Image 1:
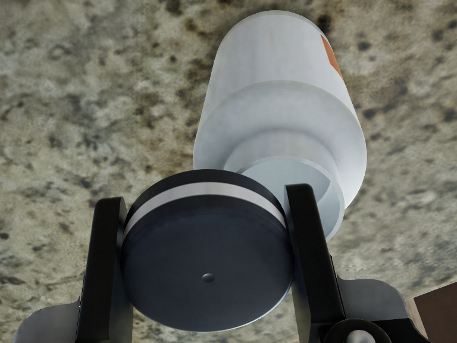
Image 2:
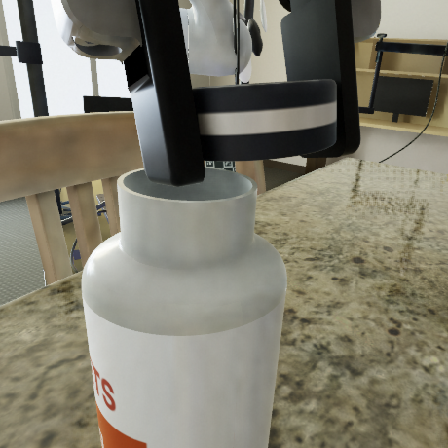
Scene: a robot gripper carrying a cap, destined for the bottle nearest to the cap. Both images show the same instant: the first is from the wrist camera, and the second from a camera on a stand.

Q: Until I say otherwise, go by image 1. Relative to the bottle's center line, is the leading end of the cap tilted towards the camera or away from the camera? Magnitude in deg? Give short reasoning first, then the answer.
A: If it were straight, the cap would be seen about 38° from end-on
It's seen about 42° from end-on
Its tail end leans 42 - 38 = 4° away from the camera, so its leading end points towards the camera
Answer: Towards, 4°
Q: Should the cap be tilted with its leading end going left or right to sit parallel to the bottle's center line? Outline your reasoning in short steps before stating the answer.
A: Leading end at (206, 234)
10 mm back along its center line: (207, 263)
If it were straight, that would be at (202, 261)
The difference has a component of 5.3 px right
At about 4.37 px/mm, that's 5.3 / 4.37 = 1.2 mm
Its tail end leans asin(1.2 / 10) = 7° that way, so its leading end points left
Answer: Right
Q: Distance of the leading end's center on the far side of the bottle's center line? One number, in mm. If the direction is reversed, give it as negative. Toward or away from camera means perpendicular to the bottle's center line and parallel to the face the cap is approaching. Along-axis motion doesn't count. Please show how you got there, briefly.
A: Image 1: leading end at (206, 234), bottle at (281, 210)
Image 2: leading end at (256, 145), bottle at (189, 181)
Let g be the gap along the axis, d the offset away from image 1's camera, and s the offset to the right in image 1
s ≈ -18.3 mm
In image 1 it looks 5.1 mm out along the axis: 0.58 g + 0.81 d + 0.1 s = 5.1
In image 2 it looks 9.4 mm out along the axis: 0.97 g + 0.25 d - 0.08 s = 9.4
Solving: g = 7.3 mm, d = 3.3 mm
Answer: 3.3
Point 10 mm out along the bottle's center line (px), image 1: (282, 234)
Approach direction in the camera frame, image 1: [0.06, -0.51, 0.86]
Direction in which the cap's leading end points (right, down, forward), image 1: [-0.06, -0.58, 0.82]
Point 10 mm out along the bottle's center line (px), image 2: (189, 137)
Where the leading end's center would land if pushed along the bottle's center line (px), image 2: (254, 174)
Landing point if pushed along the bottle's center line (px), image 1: (209, 216)
